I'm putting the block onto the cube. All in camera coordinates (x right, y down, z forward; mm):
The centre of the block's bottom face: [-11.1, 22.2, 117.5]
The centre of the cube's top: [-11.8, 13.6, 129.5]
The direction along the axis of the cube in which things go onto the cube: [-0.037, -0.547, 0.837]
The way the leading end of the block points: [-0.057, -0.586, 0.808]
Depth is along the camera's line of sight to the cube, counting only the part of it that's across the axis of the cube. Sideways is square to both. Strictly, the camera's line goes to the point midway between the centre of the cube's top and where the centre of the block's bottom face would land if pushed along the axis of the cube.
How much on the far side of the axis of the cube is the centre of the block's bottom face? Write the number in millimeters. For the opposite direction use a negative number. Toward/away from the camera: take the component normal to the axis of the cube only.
1

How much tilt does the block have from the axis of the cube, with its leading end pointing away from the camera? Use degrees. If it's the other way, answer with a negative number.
-3

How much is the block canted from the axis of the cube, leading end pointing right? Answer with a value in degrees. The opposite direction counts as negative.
-1

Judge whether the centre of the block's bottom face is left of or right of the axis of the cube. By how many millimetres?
0 mm
